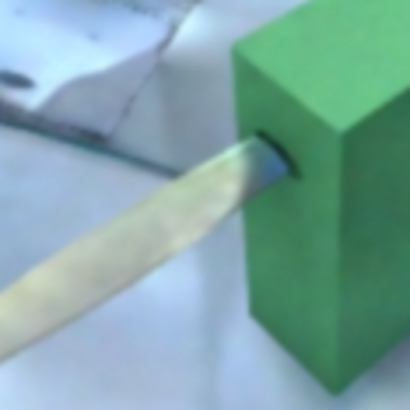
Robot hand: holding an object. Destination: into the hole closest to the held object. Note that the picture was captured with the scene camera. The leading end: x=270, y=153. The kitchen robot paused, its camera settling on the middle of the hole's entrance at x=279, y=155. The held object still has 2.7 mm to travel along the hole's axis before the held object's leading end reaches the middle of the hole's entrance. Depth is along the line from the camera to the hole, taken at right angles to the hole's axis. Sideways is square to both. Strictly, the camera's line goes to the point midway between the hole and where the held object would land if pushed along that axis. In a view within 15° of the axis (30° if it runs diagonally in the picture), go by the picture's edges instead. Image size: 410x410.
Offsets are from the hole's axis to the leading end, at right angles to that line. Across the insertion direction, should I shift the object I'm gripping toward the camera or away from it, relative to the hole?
I should shift it away from the camera.
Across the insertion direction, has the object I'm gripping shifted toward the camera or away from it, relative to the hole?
It has shifted toward the camera.
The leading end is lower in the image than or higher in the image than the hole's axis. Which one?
higher
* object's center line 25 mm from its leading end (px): x=156, y=228
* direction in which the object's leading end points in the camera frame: [0.71, -0.44, 0.55]
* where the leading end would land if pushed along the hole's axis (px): x=281, y=146
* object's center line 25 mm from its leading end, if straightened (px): x=157, y=228
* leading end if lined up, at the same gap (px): x=267, y=162
